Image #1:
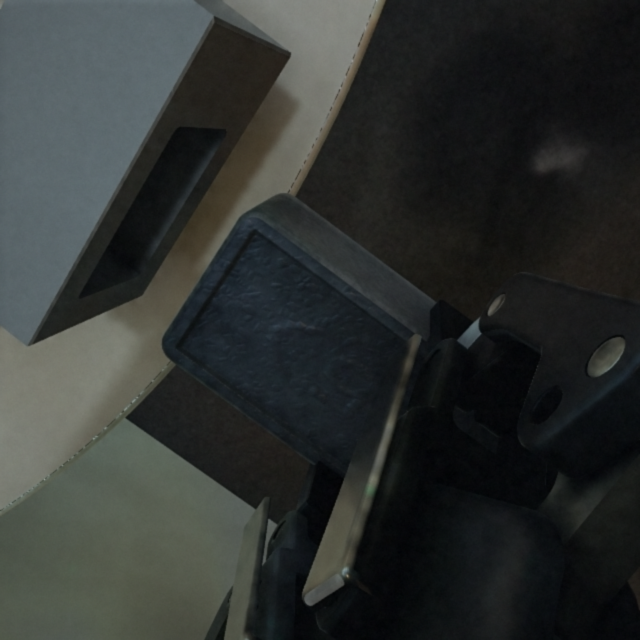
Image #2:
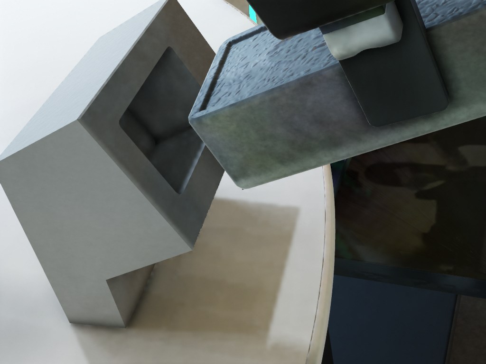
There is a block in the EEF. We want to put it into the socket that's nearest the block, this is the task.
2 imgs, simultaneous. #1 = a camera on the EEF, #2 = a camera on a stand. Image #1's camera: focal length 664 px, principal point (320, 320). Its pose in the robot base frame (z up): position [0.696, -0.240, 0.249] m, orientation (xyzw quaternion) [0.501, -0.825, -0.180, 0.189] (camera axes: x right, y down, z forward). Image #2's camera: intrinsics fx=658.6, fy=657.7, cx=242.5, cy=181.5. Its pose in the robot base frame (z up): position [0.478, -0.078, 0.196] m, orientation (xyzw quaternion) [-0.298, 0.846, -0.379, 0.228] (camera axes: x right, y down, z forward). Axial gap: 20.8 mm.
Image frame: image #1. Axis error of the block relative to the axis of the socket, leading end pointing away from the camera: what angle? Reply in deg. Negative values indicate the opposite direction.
-4

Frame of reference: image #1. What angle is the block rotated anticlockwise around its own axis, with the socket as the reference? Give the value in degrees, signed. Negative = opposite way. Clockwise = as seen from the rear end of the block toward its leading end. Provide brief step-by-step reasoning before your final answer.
Across its leading end, its midline runs from (178, 325) to (262, 197)
Matched to the socket, that would run from (176, 327) to (263, 196)
So it's rolled about 3° anticlockwise
So: 3

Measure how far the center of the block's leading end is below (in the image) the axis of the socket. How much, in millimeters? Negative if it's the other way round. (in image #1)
1.1

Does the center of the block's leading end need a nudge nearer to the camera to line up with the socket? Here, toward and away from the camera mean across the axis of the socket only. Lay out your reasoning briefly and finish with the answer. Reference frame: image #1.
Image #1: leading end at (218, 264), socket at (155, 211)
Image #2: leading end at (227, 114), socket at (174, 117)
Let g be the gap along the axis, d the offset away from image #1's camera, and s the offset downward in image #1
s ≈ 1.1 mm
In image #1 it looks 21.9 mm out along the axis: 0.95 g + 0.31 d = 21.9
In image #2 it looks 7.0 mm across the axis (down is positive): 1.0 d = 7.0
Solving: g = 20.8 mm, d = 7.0 mm
So: Yes

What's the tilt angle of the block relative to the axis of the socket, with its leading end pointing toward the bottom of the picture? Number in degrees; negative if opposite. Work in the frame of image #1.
1
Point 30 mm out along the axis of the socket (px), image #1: (243, 279)
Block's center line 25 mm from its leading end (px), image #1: (290, 318)
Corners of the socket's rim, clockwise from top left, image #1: (177, 126), (229, 129), (139, 275), (76, 300)
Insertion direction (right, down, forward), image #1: [-0.79, -0.61, 0.03]
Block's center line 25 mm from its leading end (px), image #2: (290, 90)
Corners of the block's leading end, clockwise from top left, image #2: (219, 42), (262, 107), (236, 191), (183, 122)
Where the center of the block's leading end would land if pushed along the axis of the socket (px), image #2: (181, 135)
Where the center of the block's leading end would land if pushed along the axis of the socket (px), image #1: (159, 219)
